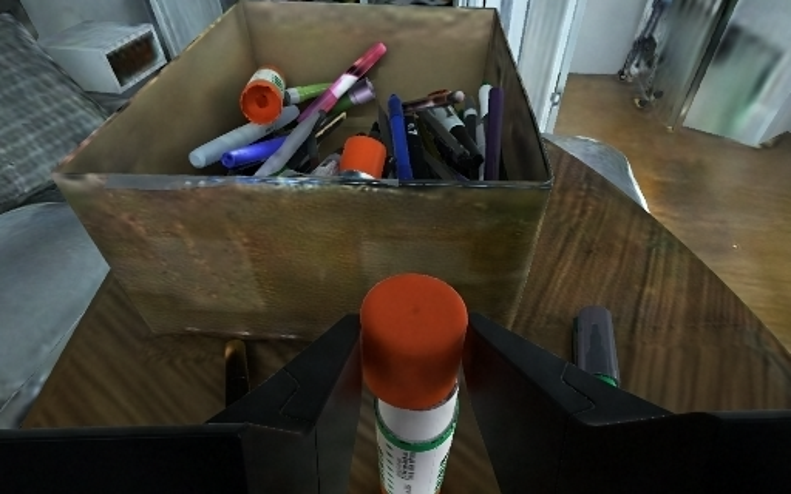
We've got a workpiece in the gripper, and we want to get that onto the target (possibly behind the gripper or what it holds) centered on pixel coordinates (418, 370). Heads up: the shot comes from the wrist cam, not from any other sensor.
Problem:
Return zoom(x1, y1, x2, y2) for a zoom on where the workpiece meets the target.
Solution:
zoom(330, 320, 490, 480)
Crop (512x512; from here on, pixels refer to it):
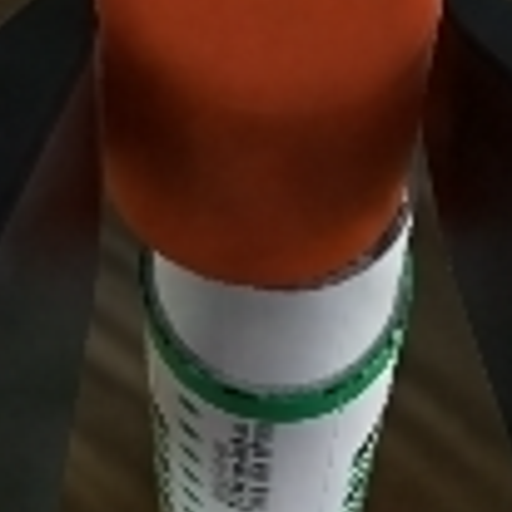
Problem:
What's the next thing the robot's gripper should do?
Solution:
Tilt the workpiece's rear end 3° to the near side, pivoting on its bottom. Move the workpiece 2.5 mm right. Then slide it straight on.
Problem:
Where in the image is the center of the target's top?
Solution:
x=283, y=162
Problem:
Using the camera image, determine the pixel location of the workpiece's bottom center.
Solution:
x=255, y=144
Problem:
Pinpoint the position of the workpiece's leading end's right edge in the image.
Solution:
x=409, y=157
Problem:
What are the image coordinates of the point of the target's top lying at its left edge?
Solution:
x=149, y=152
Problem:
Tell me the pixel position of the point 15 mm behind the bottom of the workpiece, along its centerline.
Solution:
x=263, y=36
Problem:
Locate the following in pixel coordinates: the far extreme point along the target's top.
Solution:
x=289, y=49
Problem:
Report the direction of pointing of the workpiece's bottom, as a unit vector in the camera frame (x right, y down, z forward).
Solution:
[-0.02, 0.75, 0.67]
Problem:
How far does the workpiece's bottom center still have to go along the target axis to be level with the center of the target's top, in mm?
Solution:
2.6 mm
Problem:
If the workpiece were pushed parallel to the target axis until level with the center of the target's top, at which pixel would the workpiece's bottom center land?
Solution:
x=254, y=159
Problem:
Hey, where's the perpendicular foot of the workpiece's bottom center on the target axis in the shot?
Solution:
x=284, y=147
